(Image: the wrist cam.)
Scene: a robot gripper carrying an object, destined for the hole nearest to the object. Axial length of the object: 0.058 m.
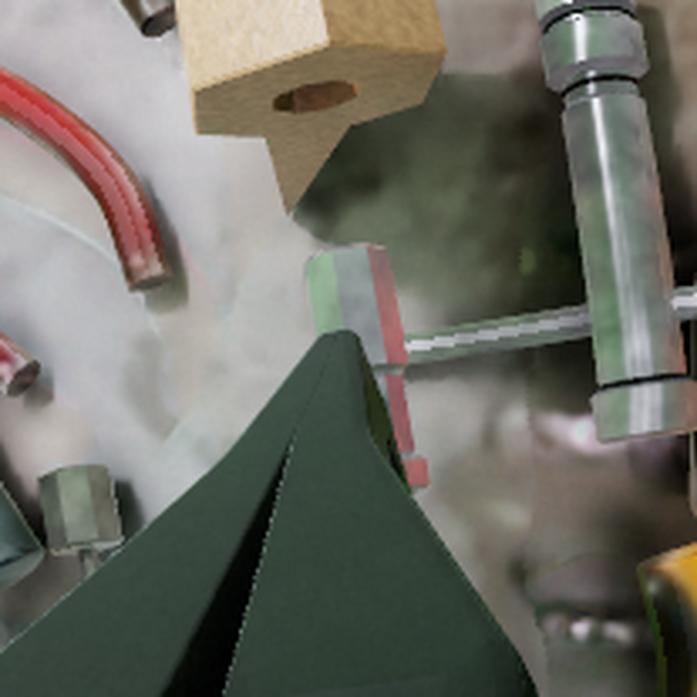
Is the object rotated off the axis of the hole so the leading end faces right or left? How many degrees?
0°
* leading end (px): (344, 255)
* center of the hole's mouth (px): (316, 97)
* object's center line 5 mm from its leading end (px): (350, 290)
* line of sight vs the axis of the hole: 72°
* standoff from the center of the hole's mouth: 24.5 mm
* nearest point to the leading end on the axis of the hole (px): (345, 260)
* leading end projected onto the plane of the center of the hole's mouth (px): (313, 89)
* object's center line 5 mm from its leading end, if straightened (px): (350, 290)
